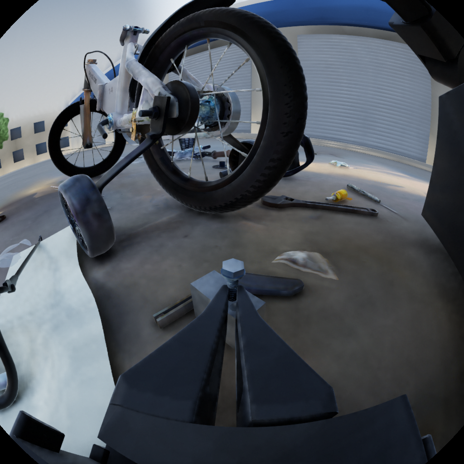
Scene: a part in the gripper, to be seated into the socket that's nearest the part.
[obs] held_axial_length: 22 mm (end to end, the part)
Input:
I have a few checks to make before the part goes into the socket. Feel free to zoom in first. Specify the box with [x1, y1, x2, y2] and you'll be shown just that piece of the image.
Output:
[180, 240, 290, 350]
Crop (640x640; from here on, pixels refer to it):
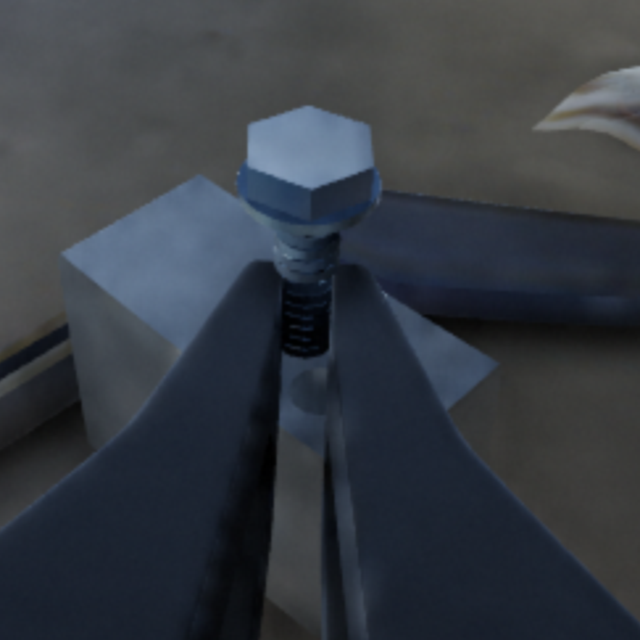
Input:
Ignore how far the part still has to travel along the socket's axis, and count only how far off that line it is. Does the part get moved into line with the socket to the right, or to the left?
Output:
right
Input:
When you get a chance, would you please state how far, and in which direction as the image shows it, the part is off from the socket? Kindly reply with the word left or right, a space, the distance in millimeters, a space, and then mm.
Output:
left 1.6 mm
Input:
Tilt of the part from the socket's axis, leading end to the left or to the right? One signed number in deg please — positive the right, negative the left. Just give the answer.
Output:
-1
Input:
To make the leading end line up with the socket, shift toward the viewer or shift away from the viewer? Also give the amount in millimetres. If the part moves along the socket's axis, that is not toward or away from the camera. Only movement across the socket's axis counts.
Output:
Away, 8.1 mm
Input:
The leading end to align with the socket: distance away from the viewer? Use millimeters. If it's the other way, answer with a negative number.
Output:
8.1
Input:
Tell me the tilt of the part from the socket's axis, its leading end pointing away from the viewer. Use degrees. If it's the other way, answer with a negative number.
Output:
-1
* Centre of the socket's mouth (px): [320, 391]
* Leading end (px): [304, 336]
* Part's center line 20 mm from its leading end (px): [309, 161]
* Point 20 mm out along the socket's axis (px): [323, 250]
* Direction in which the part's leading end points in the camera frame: [-0.02, 0.89, 0.45]
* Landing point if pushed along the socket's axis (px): [303, 450]
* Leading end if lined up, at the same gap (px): [322, 276]
